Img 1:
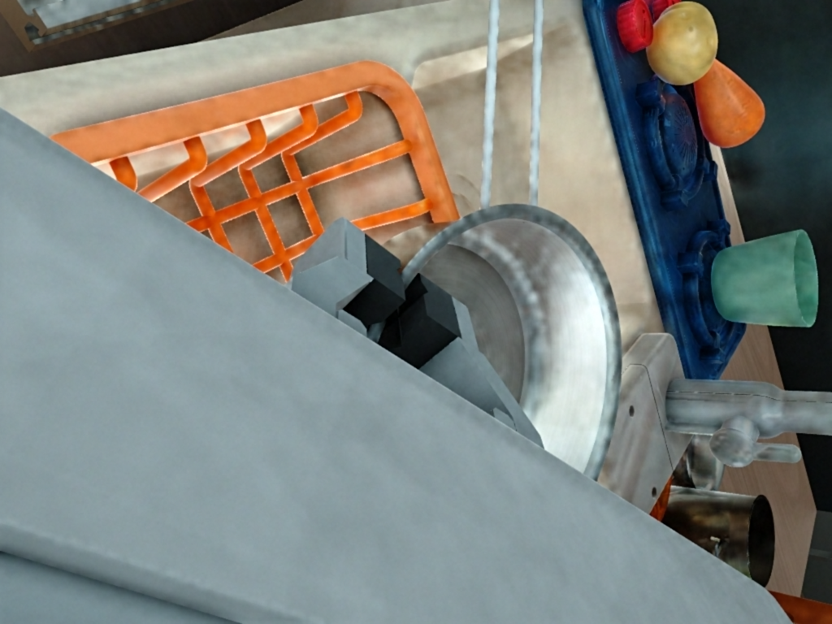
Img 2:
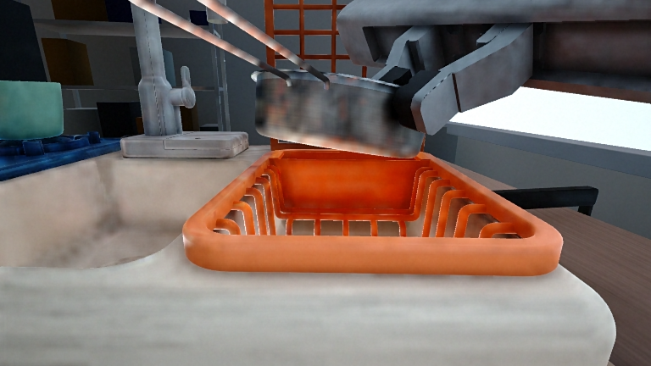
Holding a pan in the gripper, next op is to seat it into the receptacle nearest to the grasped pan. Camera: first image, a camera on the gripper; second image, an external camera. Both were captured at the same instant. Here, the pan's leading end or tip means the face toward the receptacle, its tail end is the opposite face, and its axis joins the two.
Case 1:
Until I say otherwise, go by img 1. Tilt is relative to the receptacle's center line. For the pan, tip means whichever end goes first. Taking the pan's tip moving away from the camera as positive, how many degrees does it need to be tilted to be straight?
-3.5°
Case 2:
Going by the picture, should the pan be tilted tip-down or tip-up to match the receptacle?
tip-down
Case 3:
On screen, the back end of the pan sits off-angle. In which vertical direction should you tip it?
Up
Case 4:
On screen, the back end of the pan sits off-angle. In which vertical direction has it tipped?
Down
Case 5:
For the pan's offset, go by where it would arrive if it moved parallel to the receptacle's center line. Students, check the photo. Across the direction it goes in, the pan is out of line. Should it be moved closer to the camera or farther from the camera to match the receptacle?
Closer
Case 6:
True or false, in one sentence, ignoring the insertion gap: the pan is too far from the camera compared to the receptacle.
True, it is too far from the camera.
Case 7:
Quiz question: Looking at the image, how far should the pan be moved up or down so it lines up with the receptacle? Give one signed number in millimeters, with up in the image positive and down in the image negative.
+2.1 mm
